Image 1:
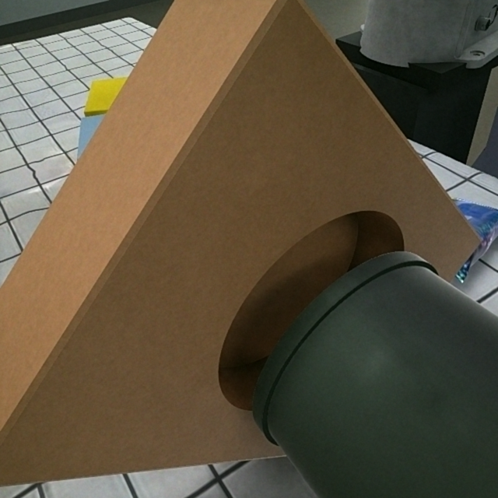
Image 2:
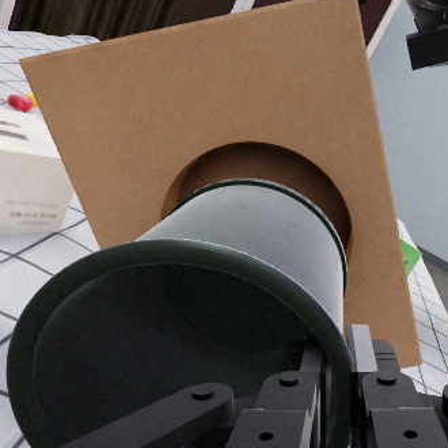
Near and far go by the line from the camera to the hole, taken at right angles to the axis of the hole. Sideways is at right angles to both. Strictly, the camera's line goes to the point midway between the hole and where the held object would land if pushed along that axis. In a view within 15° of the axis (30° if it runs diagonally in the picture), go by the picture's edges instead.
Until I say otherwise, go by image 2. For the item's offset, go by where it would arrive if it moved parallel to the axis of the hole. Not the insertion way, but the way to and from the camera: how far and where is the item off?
11.7 mm too far from the camera
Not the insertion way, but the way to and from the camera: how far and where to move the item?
11.7 mm closer to the camera
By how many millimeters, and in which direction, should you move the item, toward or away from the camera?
11.7 mm toward the camera
